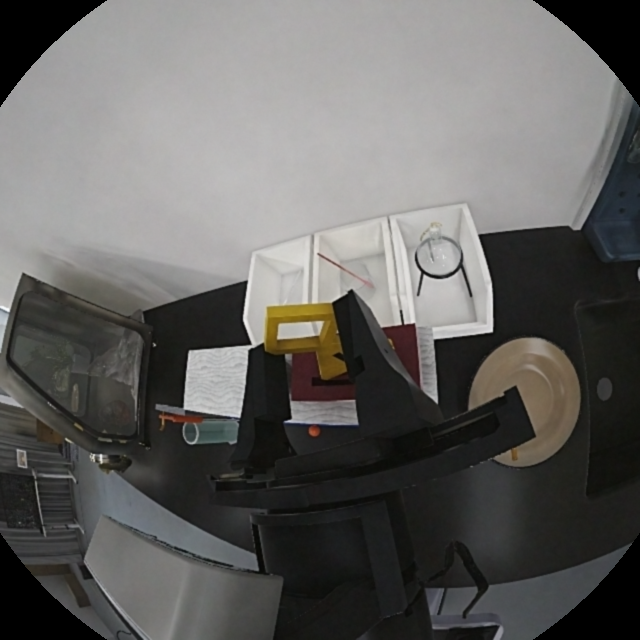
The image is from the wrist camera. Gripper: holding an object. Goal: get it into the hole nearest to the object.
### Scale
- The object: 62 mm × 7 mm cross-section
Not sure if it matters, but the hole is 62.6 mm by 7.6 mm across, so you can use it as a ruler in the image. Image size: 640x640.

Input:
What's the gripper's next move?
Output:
Tilt the object's rear end 10° towards the camera, pivoting on its leading end. Twist it 17° clockwise, as seen from its rear end. Move the object 15.8 mm down in the image and 4.3 mm away from the camera. Then guide it straight in.
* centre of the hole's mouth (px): (347, 379)
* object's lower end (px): (358, 362)
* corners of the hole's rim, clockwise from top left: (311, 377), (386, 372), (387, 382), (311, 386)
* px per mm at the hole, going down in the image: 1.3
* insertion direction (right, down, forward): [0.42, 0.30, 0.86]
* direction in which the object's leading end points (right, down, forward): [0.55, 0.36, 0.75]
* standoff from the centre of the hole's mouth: 4.6 mm
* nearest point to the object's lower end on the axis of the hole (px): (345, 379)
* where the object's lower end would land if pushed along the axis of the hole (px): (359, 363)
